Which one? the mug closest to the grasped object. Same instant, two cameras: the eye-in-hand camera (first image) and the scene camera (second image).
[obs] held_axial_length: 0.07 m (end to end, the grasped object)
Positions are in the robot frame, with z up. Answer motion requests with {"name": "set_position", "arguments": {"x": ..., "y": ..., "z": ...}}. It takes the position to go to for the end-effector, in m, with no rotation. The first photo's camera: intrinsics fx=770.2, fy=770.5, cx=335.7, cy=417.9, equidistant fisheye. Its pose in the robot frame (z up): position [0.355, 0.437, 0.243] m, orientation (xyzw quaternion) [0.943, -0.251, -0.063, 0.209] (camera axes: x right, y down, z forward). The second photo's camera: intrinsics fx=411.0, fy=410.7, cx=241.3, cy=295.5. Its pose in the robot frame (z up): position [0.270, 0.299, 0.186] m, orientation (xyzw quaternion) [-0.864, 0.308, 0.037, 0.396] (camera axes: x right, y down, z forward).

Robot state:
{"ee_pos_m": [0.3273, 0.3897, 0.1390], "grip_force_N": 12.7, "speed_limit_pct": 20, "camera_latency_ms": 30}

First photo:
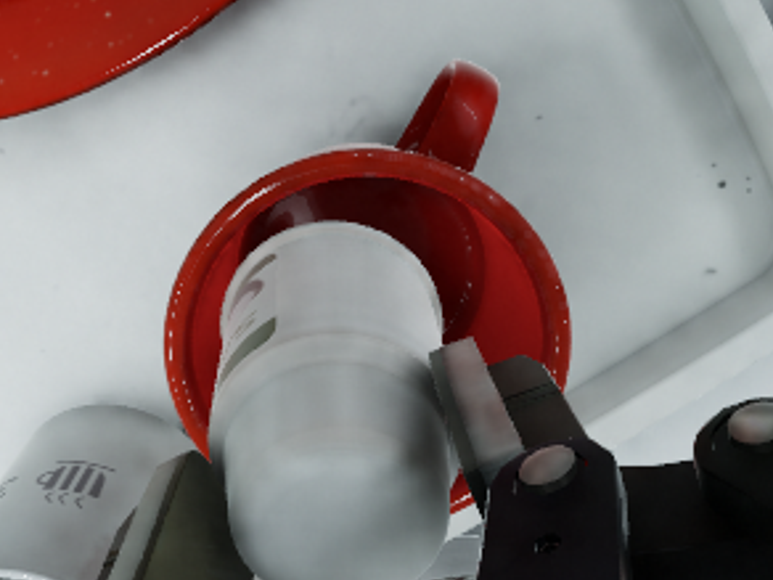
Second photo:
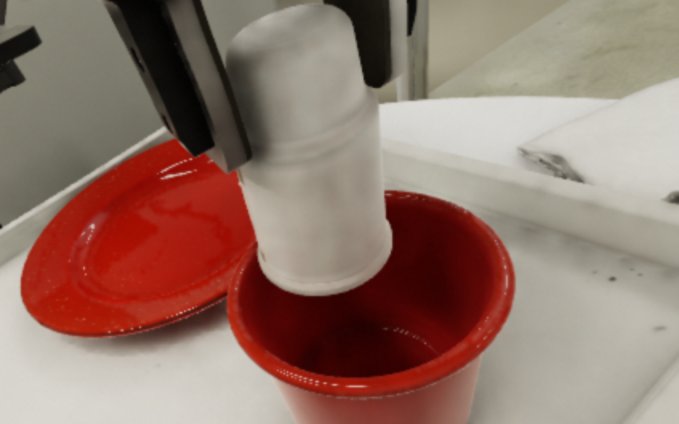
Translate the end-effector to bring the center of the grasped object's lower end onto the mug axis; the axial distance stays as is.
{"name": "set_position", "arguments": {"x": 0.3291, "y": 0.3769, "z": 0.1390}}
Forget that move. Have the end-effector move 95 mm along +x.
{"name": "set_position", "arguments": {"x": 0.4223, "y": 0.3897, "z": 0.1390}}
